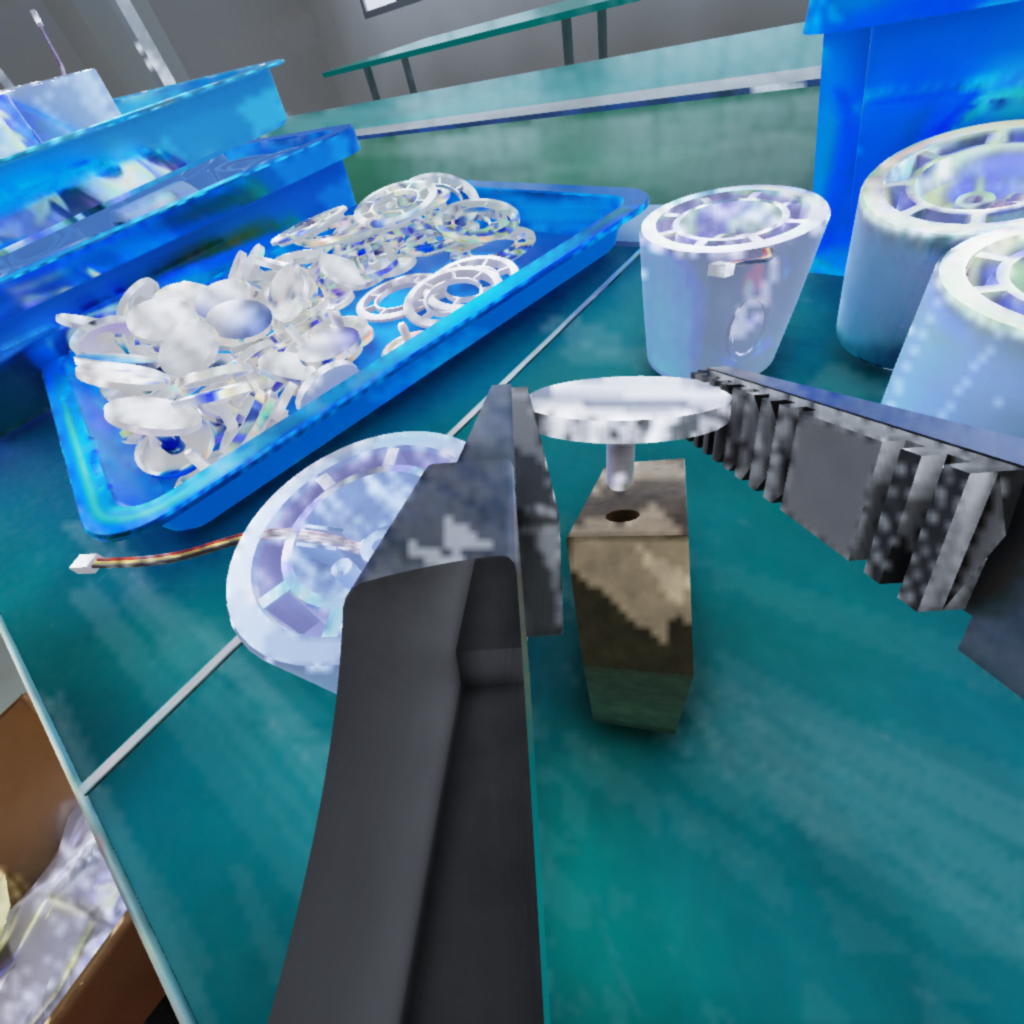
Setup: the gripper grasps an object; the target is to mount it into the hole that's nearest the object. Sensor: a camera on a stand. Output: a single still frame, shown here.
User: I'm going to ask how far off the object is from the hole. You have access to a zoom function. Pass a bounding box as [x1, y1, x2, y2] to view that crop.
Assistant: [490, 350, 710, 570]
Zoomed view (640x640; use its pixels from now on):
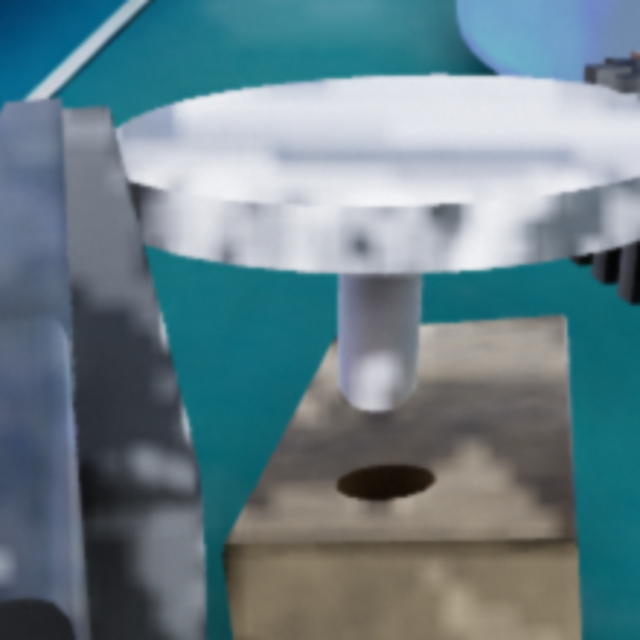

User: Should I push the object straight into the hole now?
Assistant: No. Swing the object's rear end 6.2° left and 5.2° away from the camera, pivoting on its leading end. Shift the object 1.9 mm toward the camera. Then push it straight in.

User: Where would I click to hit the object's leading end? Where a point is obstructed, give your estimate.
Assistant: [376, 400]

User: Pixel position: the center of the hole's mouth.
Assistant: [385, 481]

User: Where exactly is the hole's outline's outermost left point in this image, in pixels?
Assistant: [335, 485]

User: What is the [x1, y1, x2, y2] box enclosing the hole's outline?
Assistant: [335, 464, 435, 500]

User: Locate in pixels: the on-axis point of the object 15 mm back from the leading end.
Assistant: [384, 152]

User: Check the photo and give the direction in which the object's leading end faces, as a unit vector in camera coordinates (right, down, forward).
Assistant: [0.07, 0.90, 0.43]

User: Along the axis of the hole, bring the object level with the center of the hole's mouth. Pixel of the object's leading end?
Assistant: [382, 471]
